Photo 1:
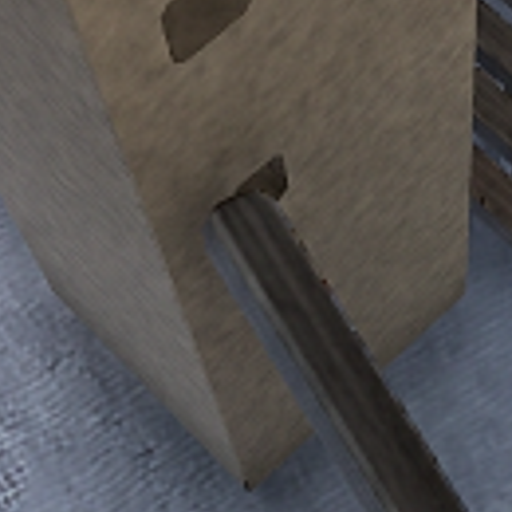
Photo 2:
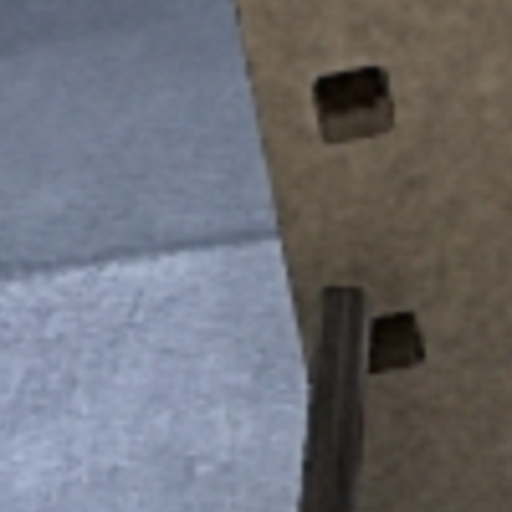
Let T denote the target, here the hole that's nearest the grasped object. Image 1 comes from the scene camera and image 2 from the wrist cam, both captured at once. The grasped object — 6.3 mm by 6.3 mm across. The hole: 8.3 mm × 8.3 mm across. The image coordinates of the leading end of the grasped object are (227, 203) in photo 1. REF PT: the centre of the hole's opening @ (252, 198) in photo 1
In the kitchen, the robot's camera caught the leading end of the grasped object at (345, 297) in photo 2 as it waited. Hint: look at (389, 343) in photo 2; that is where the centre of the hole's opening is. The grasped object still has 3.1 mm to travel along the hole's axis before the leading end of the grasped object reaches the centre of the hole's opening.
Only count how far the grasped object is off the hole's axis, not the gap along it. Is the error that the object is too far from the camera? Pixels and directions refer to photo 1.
No
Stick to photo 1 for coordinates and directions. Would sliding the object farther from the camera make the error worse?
No
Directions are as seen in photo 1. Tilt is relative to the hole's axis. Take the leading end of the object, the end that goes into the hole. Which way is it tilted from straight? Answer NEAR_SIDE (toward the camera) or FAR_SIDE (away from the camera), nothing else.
NEAR_SIDE
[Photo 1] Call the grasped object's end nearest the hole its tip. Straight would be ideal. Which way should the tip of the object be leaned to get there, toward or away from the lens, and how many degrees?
Away from the lens, 9°
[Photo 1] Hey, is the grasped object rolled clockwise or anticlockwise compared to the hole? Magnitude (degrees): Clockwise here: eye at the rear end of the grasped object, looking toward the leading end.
clockwise, 10°
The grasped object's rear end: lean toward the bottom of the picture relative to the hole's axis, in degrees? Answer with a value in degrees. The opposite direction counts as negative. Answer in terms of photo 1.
15
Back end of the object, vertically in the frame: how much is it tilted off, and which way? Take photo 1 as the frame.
15°, down
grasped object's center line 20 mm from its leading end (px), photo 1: (348, 401)
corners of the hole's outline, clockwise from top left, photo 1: (213, 207), (281, 149), (289, 190), (224, 246)
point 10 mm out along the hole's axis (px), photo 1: (326, 268)
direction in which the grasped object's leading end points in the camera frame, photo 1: [-0.52, -0.84, 0.16]
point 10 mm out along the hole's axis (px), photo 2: (401, 392)
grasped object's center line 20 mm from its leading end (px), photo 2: (334, 433)
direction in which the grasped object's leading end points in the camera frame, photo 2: [0.05, -0.83, 0.56]
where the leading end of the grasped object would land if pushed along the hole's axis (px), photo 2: (342, 283)
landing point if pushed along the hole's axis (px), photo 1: (203, 180)
